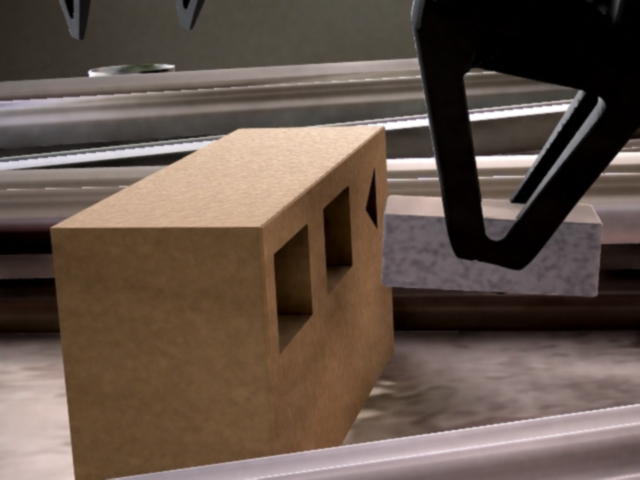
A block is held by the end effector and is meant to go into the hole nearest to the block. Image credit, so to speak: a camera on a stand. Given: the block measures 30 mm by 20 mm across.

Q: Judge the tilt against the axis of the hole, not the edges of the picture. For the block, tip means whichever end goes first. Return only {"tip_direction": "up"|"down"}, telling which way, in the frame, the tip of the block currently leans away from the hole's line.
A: {"tip_direction": "up"}
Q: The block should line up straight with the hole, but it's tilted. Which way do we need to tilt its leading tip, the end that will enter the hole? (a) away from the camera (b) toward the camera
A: a
